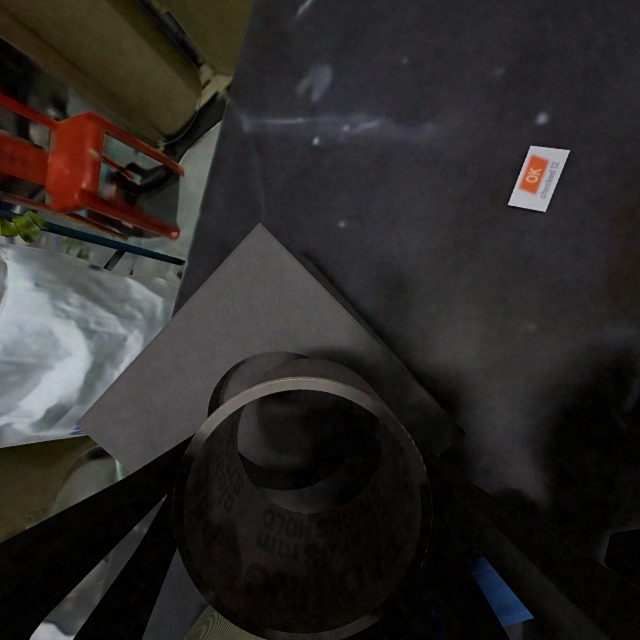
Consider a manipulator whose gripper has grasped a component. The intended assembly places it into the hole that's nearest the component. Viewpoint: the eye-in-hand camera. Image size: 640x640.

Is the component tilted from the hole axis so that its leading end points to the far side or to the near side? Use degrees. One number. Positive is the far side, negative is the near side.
+10
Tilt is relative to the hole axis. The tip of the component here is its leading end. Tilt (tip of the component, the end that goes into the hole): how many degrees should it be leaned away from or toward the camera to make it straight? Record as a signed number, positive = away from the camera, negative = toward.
-10°
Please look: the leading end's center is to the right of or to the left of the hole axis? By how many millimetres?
right, 17.2 mm
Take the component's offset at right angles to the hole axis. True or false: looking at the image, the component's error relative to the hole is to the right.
True
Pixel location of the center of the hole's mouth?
(280, 423)
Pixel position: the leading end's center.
(309, 438)
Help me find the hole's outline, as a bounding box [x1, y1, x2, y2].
[207, 351, 355, 490]
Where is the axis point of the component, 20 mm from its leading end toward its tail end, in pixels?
(307, 460)
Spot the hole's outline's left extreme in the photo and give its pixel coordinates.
(208, 406)
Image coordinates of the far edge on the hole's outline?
(266, 488)
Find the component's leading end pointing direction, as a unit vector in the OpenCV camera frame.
[0.01, 0.04, 1.00]
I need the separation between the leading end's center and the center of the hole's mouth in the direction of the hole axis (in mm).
10.1 mm
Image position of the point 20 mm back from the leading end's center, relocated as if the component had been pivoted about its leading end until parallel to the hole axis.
(306, 467)
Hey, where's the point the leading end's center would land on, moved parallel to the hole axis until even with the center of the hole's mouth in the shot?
(311, 427)
